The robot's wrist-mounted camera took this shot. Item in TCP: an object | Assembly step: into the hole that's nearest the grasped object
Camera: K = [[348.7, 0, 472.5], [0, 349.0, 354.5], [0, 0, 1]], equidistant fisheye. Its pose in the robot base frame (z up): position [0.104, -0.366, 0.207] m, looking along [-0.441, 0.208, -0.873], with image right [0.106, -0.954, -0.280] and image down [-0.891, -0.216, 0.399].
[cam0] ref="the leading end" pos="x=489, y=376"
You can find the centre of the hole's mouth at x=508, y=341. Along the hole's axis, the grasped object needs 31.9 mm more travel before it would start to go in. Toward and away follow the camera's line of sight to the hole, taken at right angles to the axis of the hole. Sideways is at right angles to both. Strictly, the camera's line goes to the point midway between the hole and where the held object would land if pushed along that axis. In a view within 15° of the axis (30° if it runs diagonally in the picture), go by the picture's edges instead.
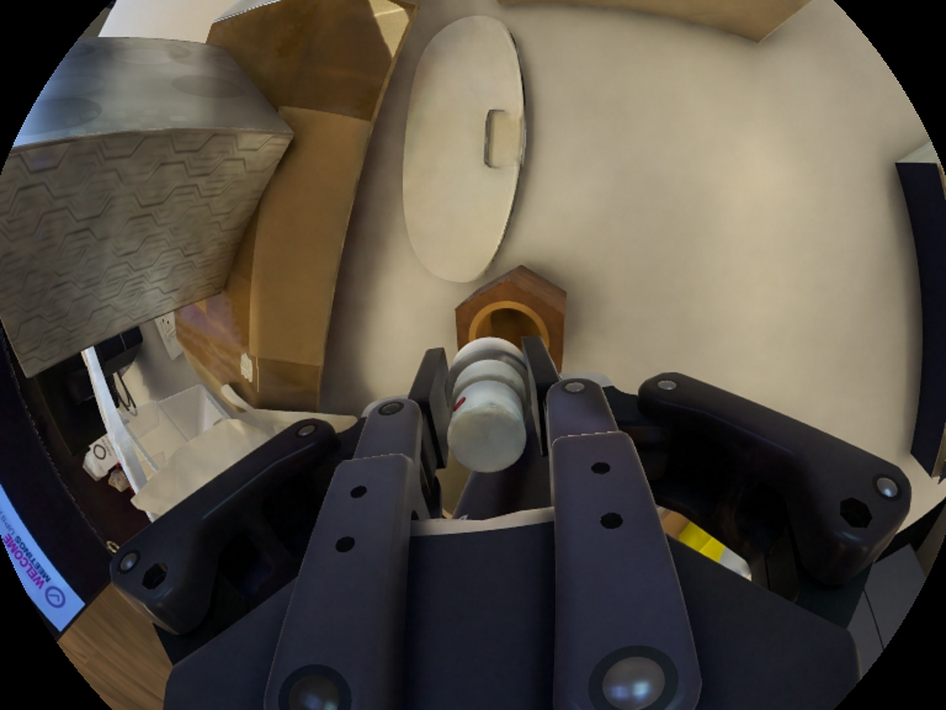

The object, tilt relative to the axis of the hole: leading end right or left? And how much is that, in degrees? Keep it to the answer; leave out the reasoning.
Left, 8°

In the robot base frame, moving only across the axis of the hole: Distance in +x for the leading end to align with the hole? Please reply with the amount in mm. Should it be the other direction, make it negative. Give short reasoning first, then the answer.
Move right ≈ 0.0 mm, along [-0.29, -0.96, 0.00]
Move away from the camera ≈ -0.5 mm, along [-0.96, 0.29, 0.00]
x: 0.0 × -0.29 + -0.5 × -0.96 = 0.5 mm
So: 0.5

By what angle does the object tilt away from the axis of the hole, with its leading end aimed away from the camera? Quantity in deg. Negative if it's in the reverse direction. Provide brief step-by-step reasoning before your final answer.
Leading end at x=489, y=376
30 mm back along its center line: x=490, y=411
If it were straight, that would be at x=463, y=425
The difference has a component of 21.7 px towards the camera
At about 2.94 px/mm, that's 21.7 / 2.94 = 7.4 mm
Its rear end leans asin(7.4 / 30) = 14° that way, so its leading end points away from the camera
So: 14

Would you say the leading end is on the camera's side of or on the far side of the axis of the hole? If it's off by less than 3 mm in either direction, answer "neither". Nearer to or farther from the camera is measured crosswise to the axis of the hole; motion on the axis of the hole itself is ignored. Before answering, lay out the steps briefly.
Leading end at x=489, y=376, hole at x=508, y=341
Gap along the axis ≈ 31.9 mm
Pushed straight in, it lands at x=507, y=342
Its miss has a component of 1.1 px away from the camera
Scale that way ≈ 2.15 px/mm
Offset = 1.1 / 2.15 = 0.5 mm
So: neither

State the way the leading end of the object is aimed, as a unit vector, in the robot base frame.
[-0.19, 0.21, -0.96]

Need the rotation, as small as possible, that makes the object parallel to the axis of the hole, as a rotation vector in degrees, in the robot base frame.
[-12, -11, 0]
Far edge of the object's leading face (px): x=473, y=409
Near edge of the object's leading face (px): x=506, y=340
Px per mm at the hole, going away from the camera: 2.1
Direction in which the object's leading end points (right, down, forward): [0.05, -0.26, 0.97]
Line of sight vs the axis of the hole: 24°
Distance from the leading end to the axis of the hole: 0.5 mm
